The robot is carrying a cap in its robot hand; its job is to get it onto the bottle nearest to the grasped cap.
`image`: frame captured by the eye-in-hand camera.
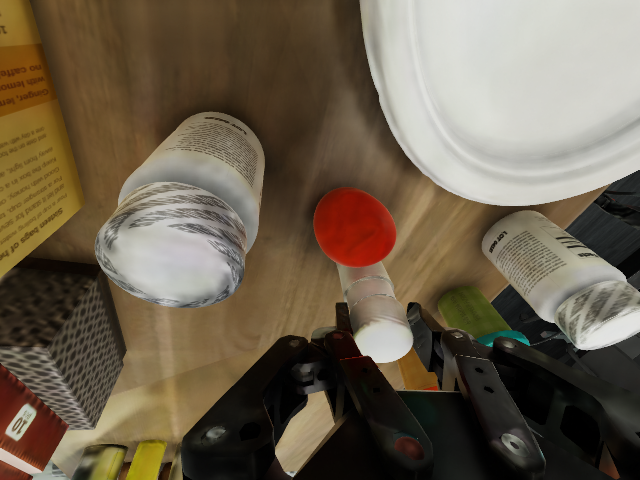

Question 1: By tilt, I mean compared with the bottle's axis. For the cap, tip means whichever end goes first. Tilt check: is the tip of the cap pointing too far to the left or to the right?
right
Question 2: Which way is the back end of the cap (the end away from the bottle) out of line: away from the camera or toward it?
Toward it
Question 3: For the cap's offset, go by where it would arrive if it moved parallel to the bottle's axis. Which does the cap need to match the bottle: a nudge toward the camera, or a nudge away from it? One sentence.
It needs a nudge away from the camera.
